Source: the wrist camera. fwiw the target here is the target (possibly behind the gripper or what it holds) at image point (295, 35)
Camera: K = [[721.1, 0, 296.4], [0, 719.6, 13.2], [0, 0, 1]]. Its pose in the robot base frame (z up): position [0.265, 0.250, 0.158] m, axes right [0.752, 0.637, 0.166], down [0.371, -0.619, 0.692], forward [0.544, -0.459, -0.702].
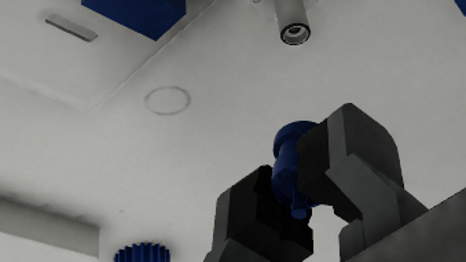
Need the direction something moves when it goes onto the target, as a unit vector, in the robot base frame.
[0.00, 0.00, -1.00]
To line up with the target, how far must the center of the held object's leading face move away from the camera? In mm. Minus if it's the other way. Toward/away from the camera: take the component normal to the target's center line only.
-2.8
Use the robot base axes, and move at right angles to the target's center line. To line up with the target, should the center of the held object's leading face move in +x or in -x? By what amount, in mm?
+x, 0.4 mm
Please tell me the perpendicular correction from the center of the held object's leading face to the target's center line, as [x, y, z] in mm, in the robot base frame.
[0.4, 4.8, 0.0]
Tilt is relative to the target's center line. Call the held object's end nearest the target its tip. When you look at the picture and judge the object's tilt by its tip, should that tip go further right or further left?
The tip should go further left.
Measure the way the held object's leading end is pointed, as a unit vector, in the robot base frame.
[0.30, -0.03, -0.95]
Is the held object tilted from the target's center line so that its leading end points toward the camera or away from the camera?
Away
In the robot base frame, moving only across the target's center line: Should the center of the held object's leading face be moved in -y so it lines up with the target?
No
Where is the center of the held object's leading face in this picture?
(304, 142)
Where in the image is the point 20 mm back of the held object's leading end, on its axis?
(301, 205)
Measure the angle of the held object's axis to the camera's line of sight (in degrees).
42°
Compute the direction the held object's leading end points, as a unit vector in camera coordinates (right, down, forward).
[0.04, -0.53, 0.85]
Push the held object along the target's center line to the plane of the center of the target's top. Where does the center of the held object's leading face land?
(283, 45)
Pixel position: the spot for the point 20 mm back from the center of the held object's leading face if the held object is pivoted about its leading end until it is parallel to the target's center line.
(319, 216)
